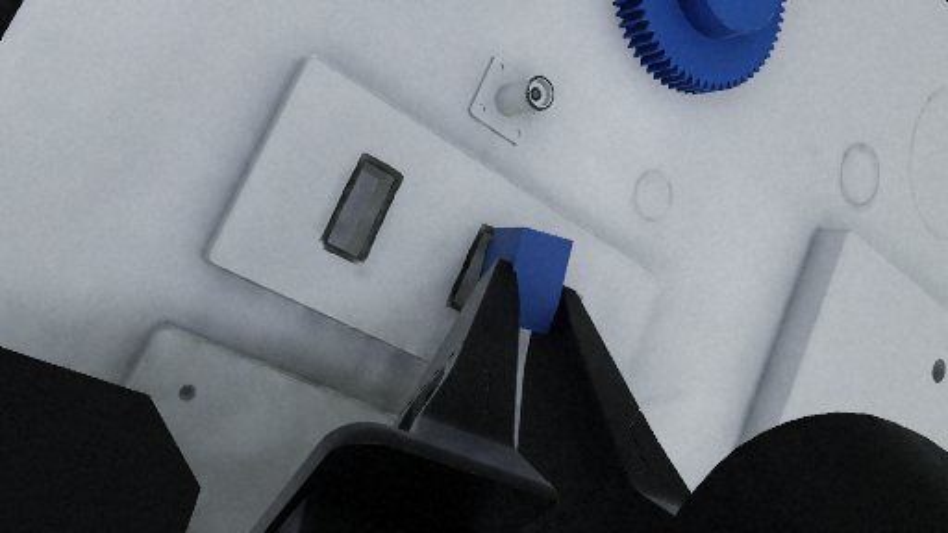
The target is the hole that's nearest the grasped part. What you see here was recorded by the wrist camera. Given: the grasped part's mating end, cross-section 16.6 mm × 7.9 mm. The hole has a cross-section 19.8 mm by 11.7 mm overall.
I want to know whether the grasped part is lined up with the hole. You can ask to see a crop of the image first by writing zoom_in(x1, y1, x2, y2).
zoom_in(440, 210, 630, 400)
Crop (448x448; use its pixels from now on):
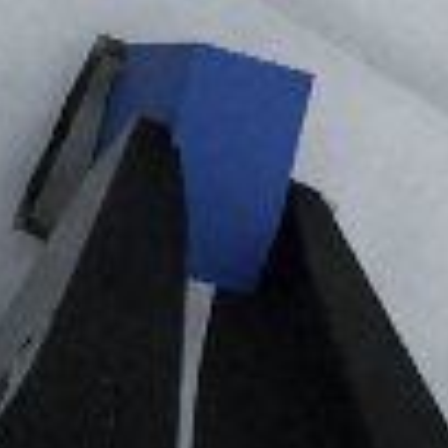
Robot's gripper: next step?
Swing the grasped part's rear end 11° away from the camera, pivoting on its leading end. Roll it 12° clockwise, as seen from its rear end. Then push it straight in.
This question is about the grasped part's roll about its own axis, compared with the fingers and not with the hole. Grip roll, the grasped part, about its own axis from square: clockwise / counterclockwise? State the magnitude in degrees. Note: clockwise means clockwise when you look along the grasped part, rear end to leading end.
9° counterclockwise
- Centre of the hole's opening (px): (110,156)
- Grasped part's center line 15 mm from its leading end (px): (183,163)
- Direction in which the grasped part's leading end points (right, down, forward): [-0.32, -0.03, 0.95]
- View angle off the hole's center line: 31°
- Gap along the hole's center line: 3.6 mm
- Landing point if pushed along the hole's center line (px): (112,154)
